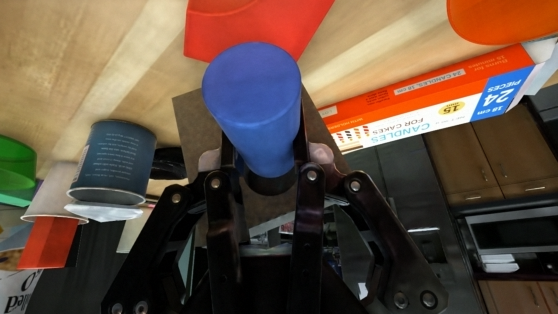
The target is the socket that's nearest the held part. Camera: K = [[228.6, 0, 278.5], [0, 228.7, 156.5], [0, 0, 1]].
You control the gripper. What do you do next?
Tilt the held part's back end 7° farther from the camera, pivoting on its leading end. Shift the held part 3.7 mm left and 8.4 mm closer to the camera. Then push it straight in.
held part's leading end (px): (271, 151)
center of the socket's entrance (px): (270, 167)
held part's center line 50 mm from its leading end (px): (260, 115)
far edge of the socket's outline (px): (263, 143)
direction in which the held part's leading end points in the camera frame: [0.07, 0.32, 0.95]
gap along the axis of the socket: 7.6 mm
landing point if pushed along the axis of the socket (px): (272, 155)
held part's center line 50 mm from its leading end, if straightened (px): (257, 105)
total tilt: 7°
